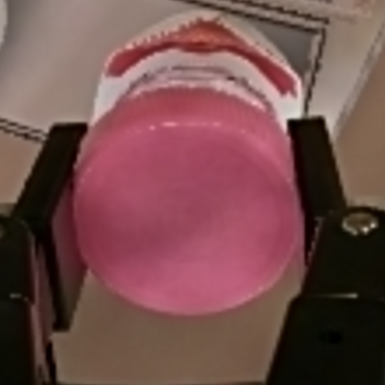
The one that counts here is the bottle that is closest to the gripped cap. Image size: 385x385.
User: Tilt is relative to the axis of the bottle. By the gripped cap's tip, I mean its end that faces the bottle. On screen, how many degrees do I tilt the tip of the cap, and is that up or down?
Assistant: 16°, down
